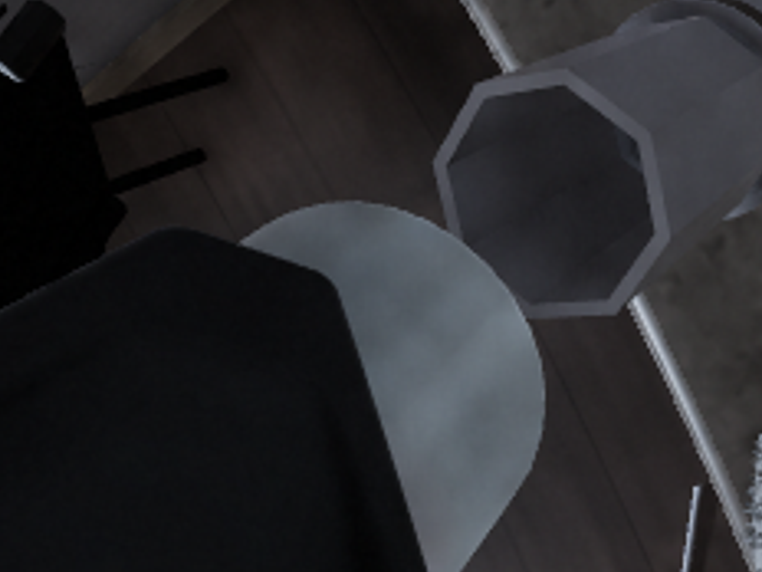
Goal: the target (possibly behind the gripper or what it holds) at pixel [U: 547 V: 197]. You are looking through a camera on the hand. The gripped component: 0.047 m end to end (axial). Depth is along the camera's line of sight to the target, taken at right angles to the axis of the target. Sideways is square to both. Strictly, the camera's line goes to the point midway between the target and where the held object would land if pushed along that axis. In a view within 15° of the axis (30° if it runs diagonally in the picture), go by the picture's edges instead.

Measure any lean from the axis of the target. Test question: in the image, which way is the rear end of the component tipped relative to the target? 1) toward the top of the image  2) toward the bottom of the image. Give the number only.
2
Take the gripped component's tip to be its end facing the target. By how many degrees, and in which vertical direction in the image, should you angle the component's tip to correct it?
6.5° down
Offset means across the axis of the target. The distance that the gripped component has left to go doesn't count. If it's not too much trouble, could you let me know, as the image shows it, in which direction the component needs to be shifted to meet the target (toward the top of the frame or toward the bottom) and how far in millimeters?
Toward the top of the frame, 4.7 mm
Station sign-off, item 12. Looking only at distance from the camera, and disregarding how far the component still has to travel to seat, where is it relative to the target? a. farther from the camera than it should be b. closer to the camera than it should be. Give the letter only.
a
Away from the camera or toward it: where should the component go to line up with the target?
Toward it
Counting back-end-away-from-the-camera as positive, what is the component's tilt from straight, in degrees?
-2.6 degrees
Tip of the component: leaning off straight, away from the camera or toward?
Away
